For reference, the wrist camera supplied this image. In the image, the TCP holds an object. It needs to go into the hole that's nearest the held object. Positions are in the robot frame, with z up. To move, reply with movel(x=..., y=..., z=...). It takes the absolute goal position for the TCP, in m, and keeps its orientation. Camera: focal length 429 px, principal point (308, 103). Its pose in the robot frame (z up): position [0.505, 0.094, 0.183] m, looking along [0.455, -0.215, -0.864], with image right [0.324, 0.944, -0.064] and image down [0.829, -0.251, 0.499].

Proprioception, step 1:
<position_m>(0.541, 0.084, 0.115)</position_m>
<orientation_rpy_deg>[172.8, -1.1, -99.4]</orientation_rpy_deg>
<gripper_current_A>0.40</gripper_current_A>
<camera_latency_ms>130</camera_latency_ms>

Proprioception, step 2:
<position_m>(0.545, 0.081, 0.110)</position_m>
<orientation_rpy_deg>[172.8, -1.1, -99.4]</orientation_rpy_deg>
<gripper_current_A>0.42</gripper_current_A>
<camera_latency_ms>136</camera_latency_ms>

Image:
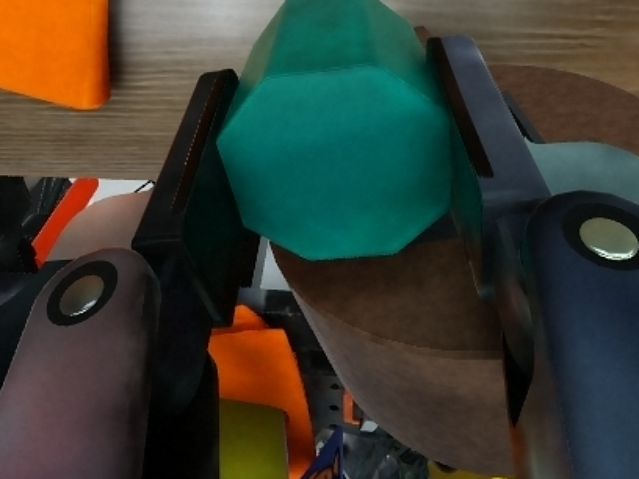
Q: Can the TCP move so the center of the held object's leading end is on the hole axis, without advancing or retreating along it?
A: movel(x=0.545, y=0.104, z=0.094)
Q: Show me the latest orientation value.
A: [172.8, -1.1, -99.4]
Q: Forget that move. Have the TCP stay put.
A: movel(x=0.545, y=0.081, z=0.110)
